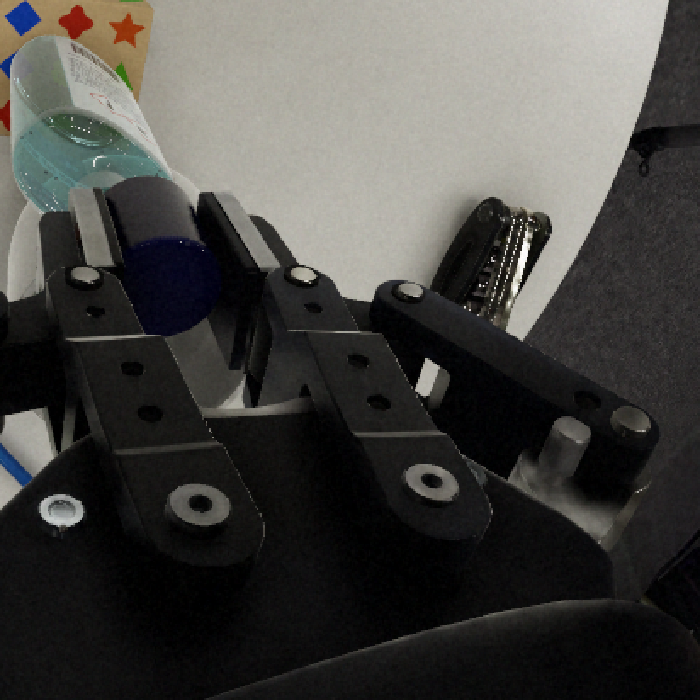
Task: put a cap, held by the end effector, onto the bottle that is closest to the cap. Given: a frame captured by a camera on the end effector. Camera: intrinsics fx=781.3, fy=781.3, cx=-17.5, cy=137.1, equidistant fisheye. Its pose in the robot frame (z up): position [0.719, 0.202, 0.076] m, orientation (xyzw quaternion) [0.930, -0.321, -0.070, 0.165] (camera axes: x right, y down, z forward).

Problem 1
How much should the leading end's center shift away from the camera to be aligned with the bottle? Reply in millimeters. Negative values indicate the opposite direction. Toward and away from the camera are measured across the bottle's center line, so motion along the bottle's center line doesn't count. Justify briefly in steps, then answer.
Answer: Leading end at [141, 222], bottle at [102, 199]
Gap along the axis ≈ 19.1 mm
Pushed straight on, it lands at [129, 187]
Its miss has a component of 3.6 px closer to the camera
Scale that way ≈ 3.67 px/mm
Offset = 3.6 / 3.67 = 1.0 mm
So: 1.0

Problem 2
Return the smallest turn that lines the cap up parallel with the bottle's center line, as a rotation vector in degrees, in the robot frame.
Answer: [-4, 2, 0]

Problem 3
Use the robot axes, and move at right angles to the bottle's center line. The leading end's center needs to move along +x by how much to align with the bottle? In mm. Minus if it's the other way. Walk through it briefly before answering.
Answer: Move right ≈ -7.2 mm, along [0.95, -0.32, 0.00]
Move farther from the camera ≈ 1.0 mm, along [-0.32, -0.95, 0.00]
x: -7.2 × 0.95 + 1.0 × -0.32 = -7.2 mm
So: -7.2

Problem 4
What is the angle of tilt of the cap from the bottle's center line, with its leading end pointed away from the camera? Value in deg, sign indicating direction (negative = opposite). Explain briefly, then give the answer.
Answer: Leading end at [141, 222]
20 mm back along its center line: [157, 273]
If it were straight, that would be at [157, 267]
The difference has a component of 5.9 px farther from the camera
At about 4.2 px/mm, that's 5.9 / 4.2 = 1.4 mm
Its rear end leans asin(1.4 / 20) = 4° that way, so its leading end points closer to the camera
So: -4

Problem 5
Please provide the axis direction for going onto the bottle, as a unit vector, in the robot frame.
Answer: [0.00, 0.00, -1.00]

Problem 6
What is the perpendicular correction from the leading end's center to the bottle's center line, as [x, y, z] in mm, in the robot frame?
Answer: [-7.2, 1.4, 0.0]

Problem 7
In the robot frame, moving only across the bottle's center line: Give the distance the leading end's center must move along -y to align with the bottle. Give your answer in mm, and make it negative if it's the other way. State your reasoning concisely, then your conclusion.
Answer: Move right ≈ -7.2 mm, along [0.95, -0.32, 0.00]
Move farther from the camera ≈ 1.0 mm, along [-0.32, -0.95, 0.00]
y: -7.2 × -0.32 + 1.0 × -0.95 = 1.4 mm
So: -1.4
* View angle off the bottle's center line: 26°
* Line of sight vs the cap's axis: 33°
